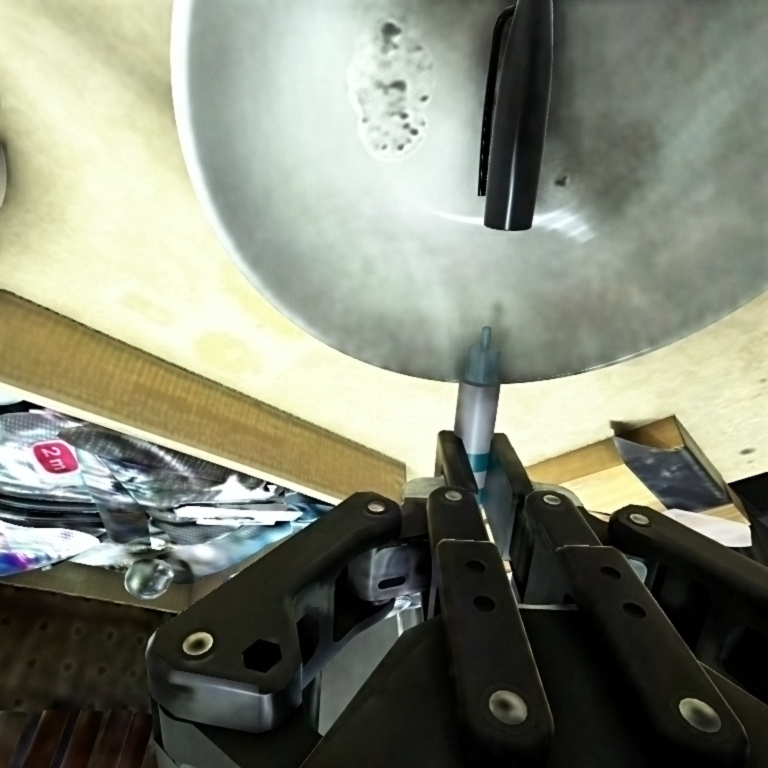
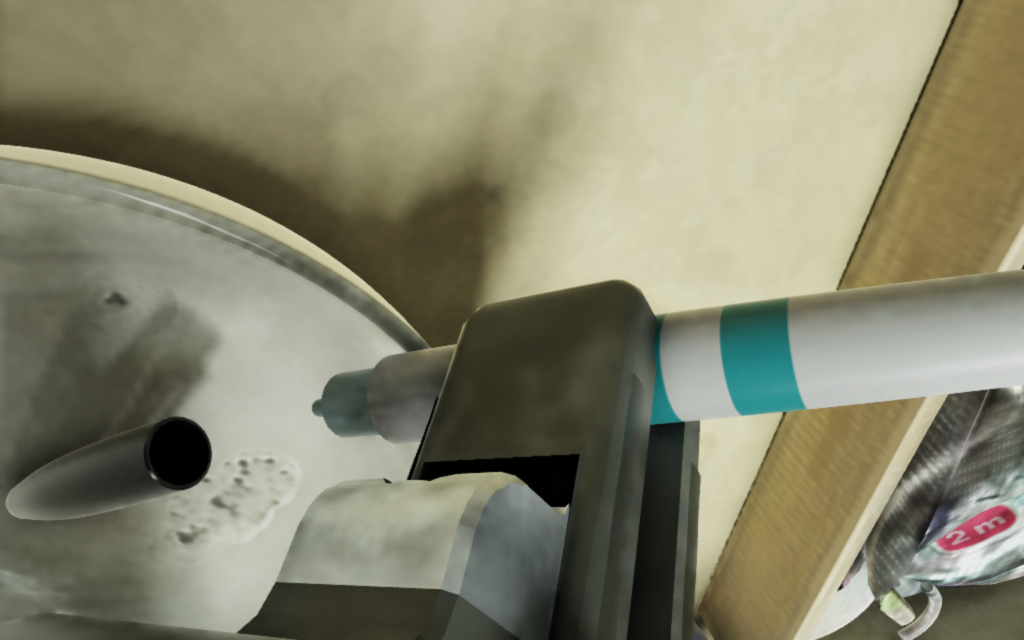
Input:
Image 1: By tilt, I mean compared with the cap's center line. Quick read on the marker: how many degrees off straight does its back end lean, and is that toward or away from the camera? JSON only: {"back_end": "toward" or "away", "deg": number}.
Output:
{"back_end": "toward", "deg": 9}
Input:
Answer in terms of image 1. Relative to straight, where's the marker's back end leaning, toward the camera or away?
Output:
It's leaning toward the camera.
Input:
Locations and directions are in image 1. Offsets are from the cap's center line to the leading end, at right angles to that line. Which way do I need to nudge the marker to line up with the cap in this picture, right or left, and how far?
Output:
Right, 2 mm
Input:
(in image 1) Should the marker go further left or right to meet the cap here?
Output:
right
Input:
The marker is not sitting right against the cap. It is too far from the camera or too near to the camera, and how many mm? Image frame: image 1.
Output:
Too far from the camera, by 2 mm.
